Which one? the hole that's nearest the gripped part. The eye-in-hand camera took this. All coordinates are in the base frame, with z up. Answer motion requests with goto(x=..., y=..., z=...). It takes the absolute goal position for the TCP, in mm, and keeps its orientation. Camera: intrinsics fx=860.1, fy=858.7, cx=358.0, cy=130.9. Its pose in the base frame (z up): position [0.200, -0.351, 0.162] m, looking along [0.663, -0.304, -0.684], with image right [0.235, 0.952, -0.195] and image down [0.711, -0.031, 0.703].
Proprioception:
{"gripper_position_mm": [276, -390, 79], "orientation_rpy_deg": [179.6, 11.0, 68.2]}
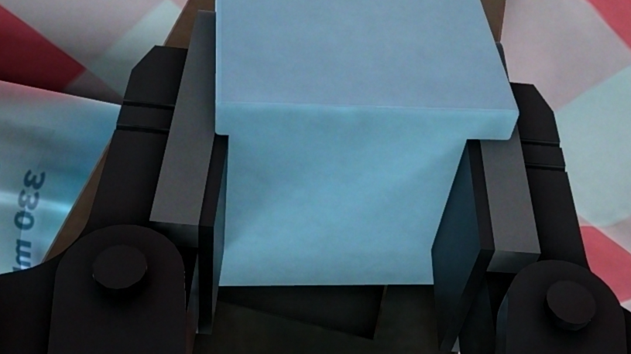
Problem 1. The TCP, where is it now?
[276, -390, 79]
